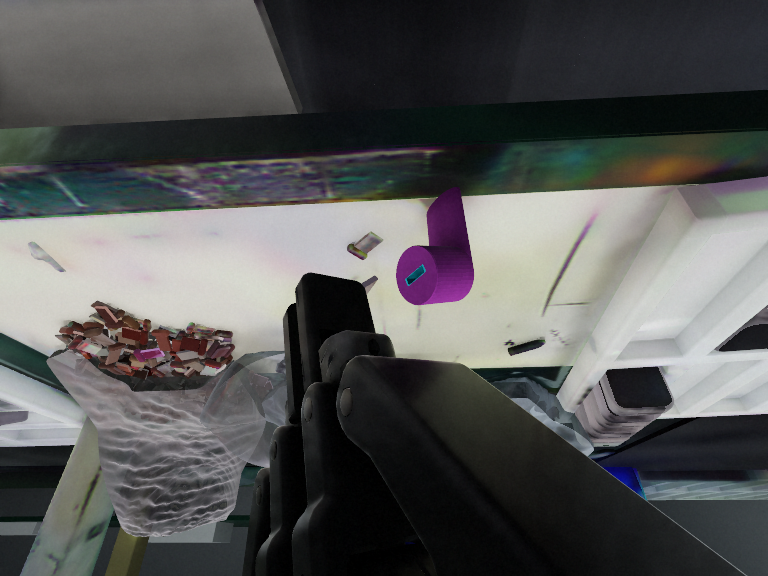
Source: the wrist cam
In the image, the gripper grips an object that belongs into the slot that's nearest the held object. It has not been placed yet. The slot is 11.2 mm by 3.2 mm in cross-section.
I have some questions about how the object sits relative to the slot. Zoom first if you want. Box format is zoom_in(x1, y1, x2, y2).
zoom_in(340, 220, 450, 330)
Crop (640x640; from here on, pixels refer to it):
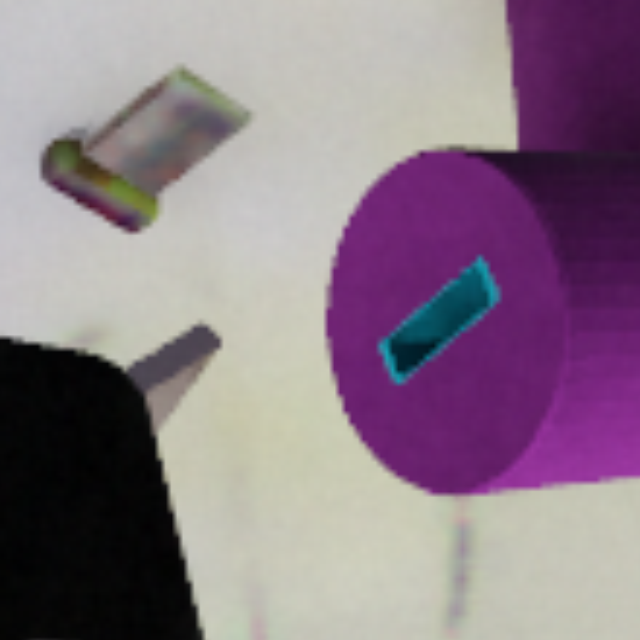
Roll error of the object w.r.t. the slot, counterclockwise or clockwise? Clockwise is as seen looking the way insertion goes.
Counterclockwise
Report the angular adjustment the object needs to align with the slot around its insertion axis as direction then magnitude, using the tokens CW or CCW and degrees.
CW 10
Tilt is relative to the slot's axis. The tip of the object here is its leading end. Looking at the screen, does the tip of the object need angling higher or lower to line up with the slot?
Lower
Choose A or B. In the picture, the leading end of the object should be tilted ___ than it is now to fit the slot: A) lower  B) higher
A
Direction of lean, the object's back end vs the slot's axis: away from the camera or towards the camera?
Towards
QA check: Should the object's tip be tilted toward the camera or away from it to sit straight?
The tip should be tilted 15° toward the camera.
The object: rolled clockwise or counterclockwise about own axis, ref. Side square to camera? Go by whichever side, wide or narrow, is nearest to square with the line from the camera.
Counterclockwise
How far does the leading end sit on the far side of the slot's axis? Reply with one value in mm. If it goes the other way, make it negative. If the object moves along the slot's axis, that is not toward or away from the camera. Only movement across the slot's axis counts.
-1.4
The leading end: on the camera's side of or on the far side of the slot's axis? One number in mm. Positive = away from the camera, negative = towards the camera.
-1.4
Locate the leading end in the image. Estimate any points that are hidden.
(178, 381)
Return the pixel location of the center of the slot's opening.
(437, 322)
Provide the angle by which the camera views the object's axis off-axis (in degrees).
43 deg
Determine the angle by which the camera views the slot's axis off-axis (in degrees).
46 deg
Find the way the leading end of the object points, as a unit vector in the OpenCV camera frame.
[0.55, -0.36, 0.75]
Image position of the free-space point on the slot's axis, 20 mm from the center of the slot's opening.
(218, 330)
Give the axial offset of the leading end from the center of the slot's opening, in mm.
24.5 mm
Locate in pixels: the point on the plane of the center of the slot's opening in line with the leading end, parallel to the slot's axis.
(453, 366)
